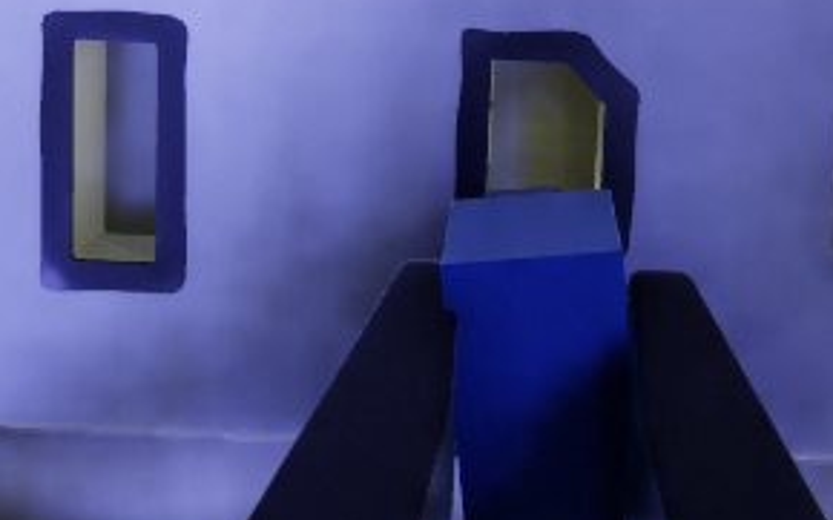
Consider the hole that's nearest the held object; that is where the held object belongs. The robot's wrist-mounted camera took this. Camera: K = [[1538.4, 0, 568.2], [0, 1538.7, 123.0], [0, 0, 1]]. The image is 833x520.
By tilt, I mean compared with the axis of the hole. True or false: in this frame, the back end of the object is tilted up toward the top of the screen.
False

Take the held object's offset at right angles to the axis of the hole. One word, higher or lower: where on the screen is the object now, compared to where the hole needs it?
lower
